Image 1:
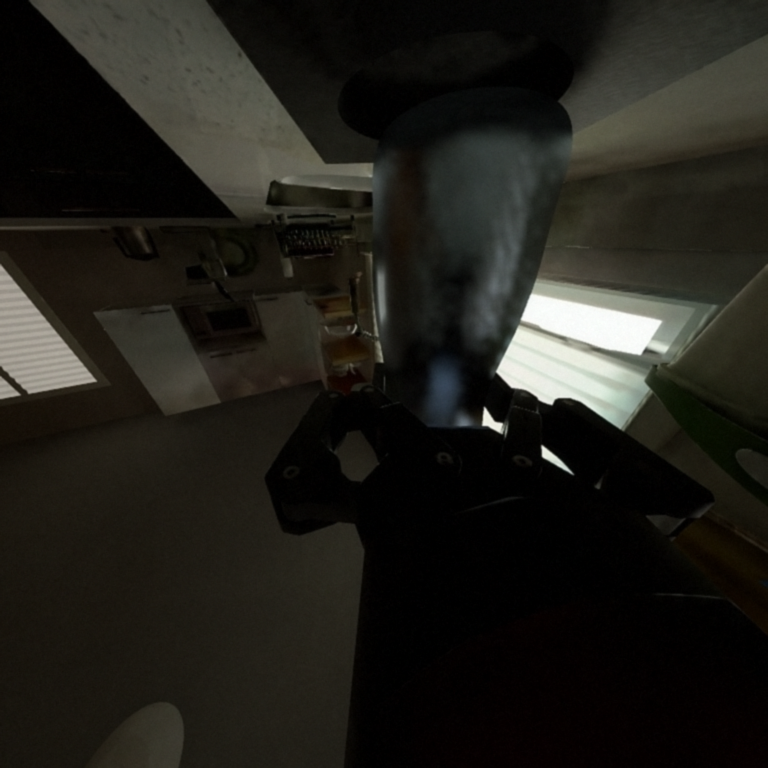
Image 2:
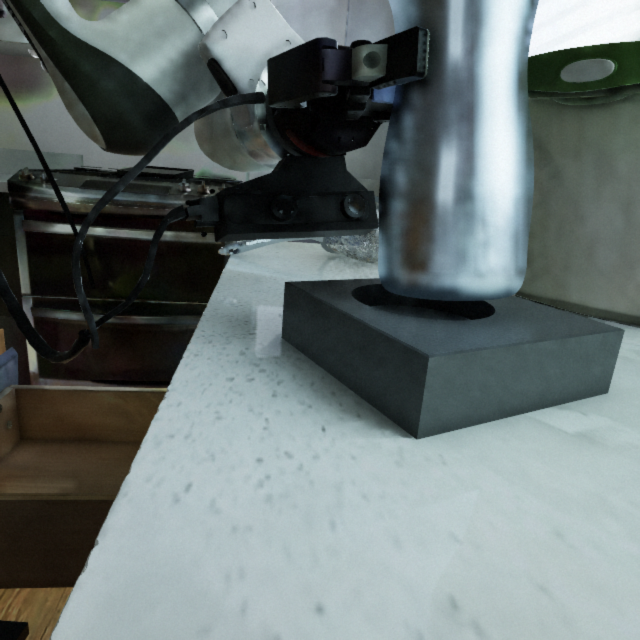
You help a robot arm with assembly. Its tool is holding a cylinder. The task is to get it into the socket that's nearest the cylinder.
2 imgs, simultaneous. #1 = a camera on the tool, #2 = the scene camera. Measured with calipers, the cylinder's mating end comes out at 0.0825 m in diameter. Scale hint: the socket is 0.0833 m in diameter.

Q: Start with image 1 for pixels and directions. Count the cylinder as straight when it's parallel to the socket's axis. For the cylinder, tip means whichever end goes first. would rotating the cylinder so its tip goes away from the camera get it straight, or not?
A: no

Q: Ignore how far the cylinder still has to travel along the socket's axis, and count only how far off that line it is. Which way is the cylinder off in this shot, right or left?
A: It's off to the right.

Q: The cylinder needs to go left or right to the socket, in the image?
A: Left

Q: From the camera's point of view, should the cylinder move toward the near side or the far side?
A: Toward the near side.

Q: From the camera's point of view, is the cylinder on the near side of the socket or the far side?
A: The far side.

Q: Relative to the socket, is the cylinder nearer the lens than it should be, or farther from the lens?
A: Farther
